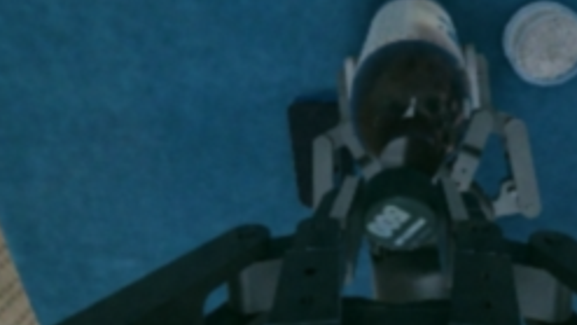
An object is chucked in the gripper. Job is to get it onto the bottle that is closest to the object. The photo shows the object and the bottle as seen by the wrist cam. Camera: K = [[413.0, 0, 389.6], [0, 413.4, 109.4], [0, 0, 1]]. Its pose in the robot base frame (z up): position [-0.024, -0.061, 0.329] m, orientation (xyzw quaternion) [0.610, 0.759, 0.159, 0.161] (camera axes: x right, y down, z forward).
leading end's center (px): (400, 193)
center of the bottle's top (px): (409, 162)
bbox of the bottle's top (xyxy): [379, 136, 440, 187]
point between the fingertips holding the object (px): (399, 208)
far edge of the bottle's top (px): (409, 187)
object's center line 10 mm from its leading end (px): (400, 213)
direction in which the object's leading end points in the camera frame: [0.04, -0.55, 0.83]
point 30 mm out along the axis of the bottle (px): (409, 212)
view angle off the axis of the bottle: 33°
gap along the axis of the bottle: 9.6 mm
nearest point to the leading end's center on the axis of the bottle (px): (409, 176)
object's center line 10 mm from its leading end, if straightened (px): (399, 210)
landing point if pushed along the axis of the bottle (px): (401, 179)
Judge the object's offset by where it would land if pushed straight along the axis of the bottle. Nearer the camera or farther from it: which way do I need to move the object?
Nearer the camera.
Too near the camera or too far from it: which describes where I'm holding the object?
Too far from it.
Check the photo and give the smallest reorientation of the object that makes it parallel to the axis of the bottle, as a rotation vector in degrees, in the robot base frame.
[2, -7, 0]
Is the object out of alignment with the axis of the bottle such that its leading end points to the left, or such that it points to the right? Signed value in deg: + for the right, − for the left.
-1
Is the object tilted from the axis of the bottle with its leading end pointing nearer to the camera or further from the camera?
nearer
